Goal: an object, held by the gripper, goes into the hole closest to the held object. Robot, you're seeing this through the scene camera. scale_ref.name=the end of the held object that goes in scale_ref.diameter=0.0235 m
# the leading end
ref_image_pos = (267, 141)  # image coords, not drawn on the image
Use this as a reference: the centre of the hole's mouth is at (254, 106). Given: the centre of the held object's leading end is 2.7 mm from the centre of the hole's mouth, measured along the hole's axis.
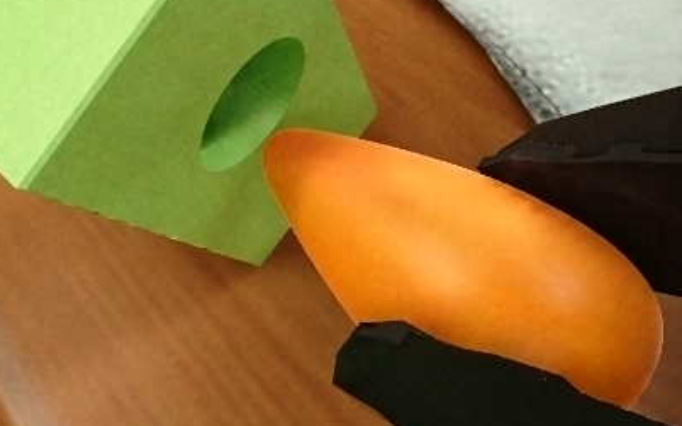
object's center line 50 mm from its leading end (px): (557, 354)
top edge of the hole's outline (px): (301, 41)
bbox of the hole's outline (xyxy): [200, 36, 305, 171]
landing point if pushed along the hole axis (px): (255, 132)
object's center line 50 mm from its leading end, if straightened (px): (561, 349)
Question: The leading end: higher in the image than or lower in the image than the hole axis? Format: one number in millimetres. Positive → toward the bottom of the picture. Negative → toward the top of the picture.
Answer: 3
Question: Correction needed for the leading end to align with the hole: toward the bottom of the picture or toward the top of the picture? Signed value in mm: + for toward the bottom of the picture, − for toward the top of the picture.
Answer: -3
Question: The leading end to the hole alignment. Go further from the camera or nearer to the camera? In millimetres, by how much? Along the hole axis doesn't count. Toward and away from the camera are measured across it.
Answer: nearer, 7 mm
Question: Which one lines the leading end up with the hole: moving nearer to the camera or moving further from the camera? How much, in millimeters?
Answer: nearer, 7 mm
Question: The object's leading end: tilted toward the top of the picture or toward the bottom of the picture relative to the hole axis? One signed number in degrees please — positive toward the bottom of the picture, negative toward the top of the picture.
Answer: -0.9
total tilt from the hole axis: 1.1 degrees
